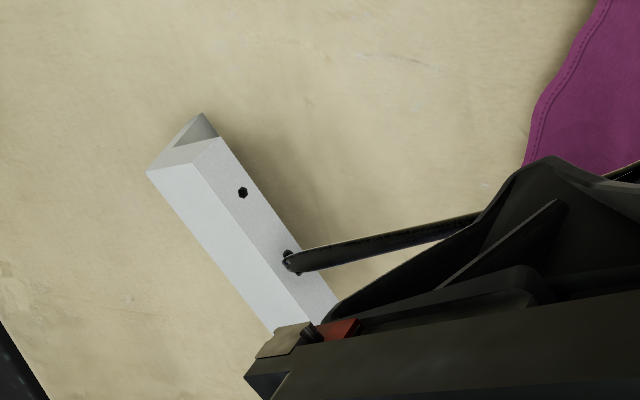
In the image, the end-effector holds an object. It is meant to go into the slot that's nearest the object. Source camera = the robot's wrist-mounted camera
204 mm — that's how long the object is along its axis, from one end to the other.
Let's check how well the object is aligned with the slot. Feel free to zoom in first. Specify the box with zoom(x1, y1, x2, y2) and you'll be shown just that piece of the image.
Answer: zoom(210, 190, 350, 330)
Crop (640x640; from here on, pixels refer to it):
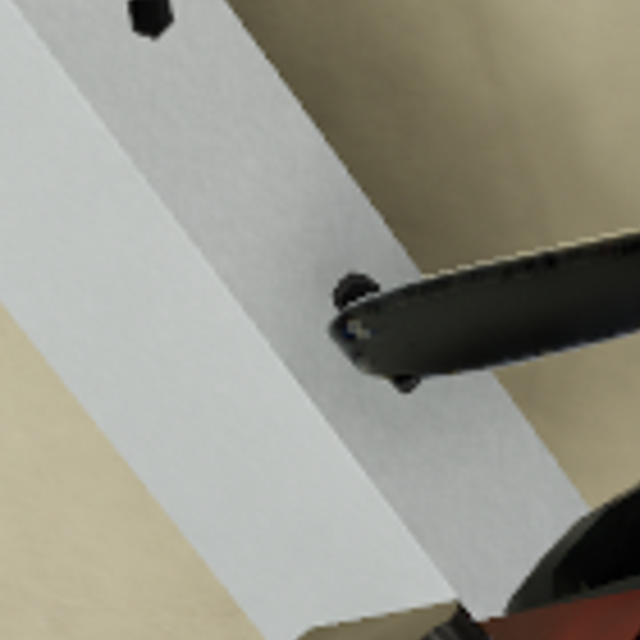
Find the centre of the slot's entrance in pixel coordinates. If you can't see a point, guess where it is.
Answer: [382, 329]
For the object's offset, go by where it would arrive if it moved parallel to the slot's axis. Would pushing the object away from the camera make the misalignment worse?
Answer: No
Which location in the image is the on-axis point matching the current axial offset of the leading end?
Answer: [413, 330]
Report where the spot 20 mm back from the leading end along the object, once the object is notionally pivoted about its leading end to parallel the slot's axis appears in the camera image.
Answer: [492, 355]
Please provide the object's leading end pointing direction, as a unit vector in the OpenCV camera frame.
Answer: [-0.59, 0.21, 0.78]
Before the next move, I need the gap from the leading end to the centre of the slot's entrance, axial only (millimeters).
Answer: 4
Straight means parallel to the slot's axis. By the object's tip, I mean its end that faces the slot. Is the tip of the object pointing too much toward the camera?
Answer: No
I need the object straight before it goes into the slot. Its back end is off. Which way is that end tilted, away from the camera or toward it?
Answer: Toward the camera.
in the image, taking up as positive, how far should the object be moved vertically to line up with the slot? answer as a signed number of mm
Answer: +2 mm
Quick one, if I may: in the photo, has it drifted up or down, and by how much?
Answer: Down, 2 mm
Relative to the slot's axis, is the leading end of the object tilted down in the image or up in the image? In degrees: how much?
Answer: 9° down
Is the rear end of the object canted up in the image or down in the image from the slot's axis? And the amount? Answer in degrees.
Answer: 9° up
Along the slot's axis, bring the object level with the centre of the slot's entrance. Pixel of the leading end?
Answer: [310, 348]
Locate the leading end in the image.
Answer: [340, 349]
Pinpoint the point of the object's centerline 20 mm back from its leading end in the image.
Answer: [485, 312]
